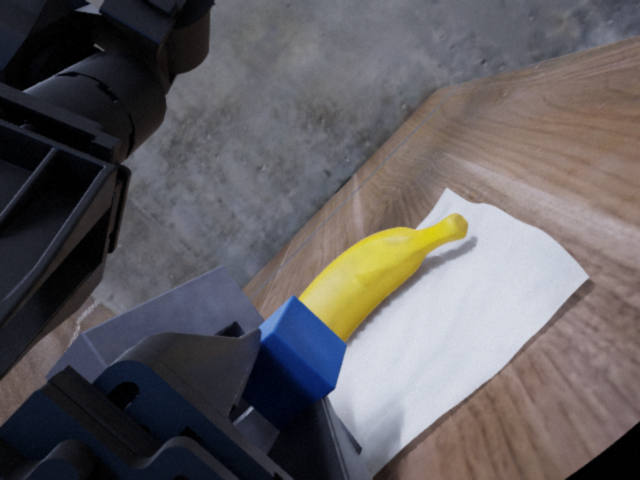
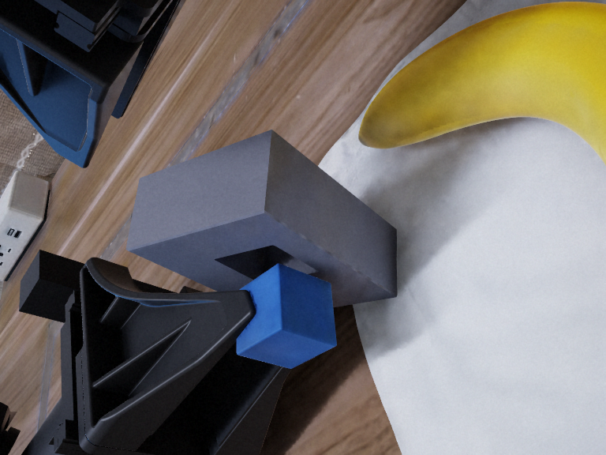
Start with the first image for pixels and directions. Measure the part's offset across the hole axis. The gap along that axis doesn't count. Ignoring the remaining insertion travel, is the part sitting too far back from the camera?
Yes.
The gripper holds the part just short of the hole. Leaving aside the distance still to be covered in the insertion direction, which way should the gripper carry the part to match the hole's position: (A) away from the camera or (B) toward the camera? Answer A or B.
B
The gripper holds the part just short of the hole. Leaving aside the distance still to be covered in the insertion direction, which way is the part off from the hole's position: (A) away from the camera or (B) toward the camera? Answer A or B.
A
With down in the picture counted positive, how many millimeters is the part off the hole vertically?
9.1 mm
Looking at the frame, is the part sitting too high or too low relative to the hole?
Too low
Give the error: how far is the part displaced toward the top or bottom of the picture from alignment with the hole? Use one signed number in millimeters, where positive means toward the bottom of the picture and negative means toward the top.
+9.1 mm
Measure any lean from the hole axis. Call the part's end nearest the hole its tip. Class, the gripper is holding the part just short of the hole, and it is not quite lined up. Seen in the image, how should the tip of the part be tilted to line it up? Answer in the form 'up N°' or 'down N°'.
up 3°
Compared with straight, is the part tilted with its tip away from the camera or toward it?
It's tilted with its tip toward the camera.
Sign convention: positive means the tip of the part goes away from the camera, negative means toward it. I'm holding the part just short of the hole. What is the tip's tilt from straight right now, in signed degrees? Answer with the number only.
-11
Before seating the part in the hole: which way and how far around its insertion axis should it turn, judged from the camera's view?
clockwise 14°
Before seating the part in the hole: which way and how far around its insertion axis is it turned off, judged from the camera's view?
counterclockwise 14°
